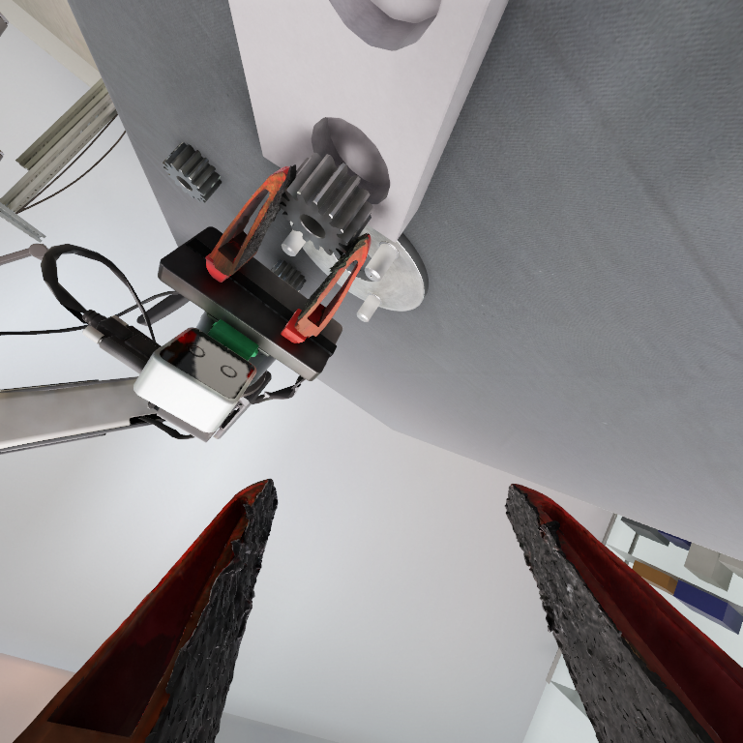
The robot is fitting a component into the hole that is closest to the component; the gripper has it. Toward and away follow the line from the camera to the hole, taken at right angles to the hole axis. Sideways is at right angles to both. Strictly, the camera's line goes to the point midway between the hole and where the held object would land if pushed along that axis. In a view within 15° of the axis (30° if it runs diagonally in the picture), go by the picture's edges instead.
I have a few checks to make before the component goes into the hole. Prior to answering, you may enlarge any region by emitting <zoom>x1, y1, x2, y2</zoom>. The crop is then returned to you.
<zoom>260, 0, 480, 220</zoom>
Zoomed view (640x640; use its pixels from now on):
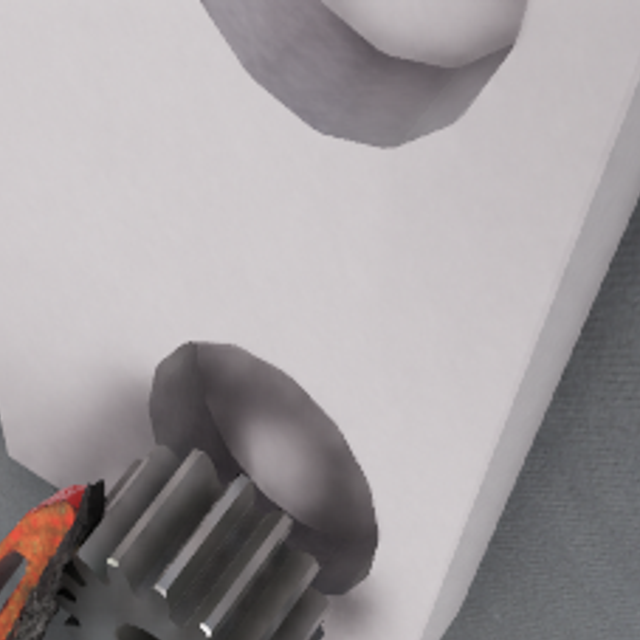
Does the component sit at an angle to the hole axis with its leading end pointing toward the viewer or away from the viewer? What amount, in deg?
1° toward
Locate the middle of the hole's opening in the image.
[262, 483]
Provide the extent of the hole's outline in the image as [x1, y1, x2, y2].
[149, 341, 377, 596]
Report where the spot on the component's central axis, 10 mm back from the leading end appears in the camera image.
[199, 597]
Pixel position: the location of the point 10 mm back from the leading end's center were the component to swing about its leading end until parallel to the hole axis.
[199, 596]
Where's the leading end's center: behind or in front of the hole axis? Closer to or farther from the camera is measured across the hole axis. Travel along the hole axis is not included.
Behind
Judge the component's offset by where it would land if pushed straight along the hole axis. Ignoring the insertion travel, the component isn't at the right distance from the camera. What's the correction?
Bring it closer to the camera.
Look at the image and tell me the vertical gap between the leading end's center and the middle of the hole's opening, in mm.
8.2
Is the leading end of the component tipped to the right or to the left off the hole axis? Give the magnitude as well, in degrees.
0°
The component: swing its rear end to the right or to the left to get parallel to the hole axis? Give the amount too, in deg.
0°
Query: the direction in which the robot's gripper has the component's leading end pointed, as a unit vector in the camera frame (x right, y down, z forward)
[0.52, -0.83, 0.20]
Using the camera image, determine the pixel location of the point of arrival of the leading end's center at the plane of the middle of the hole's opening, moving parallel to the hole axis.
[254, 524]
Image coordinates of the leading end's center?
[230, 556]
